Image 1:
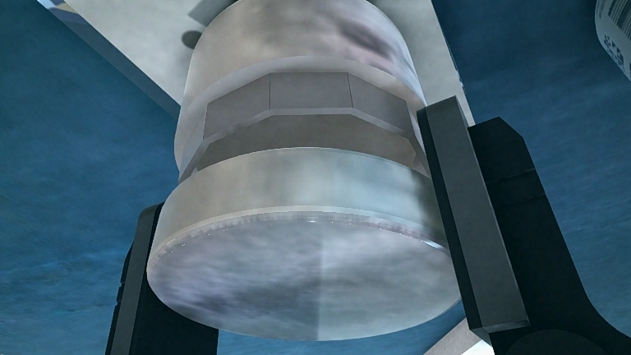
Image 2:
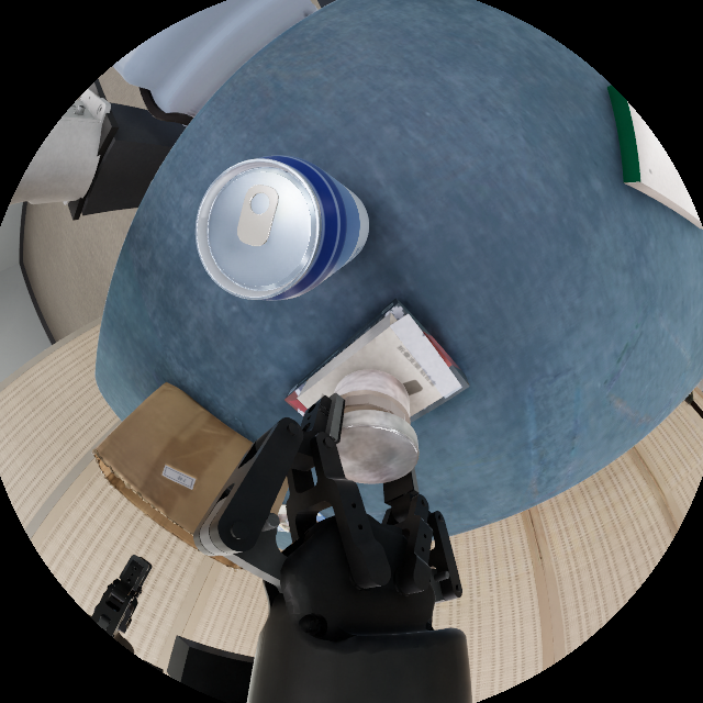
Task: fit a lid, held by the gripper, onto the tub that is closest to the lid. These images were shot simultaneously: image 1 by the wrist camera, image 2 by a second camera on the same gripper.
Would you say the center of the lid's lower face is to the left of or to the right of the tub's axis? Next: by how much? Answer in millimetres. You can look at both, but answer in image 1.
0.1 mm left
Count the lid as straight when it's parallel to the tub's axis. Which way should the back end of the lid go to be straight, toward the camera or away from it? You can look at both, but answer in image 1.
Toward the camera, by 2°.
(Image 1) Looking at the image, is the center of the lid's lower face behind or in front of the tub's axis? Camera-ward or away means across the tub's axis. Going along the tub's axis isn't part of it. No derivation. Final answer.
behind
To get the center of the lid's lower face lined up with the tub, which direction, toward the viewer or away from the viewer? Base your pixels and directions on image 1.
toward
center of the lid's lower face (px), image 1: (310, 237)
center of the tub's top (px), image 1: (308, 200)
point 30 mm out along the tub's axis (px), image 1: (317, 348)
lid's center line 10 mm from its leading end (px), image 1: (309, 284)
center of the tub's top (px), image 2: (365, 435)
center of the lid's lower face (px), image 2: (369, 443)
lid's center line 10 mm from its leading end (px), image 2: (368, 456)
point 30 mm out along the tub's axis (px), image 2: (358, 473)
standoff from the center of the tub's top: 7.0 mm
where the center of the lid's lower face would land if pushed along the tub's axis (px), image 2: (370, 435)
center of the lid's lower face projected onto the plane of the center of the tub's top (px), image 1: (308, 208)
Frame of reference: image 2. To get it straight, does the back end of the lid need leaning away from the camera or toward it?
Toward the camera
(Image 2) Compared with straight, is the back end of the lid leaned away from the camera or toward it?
Away from the camera
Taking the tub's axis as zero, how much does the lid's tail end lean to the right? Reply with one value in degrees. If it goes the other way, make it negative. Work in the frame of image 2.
4
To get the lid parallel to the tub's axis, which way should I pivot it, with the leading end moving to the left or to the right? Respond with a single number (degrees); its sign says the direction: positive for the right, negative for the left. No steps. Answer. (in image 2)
4
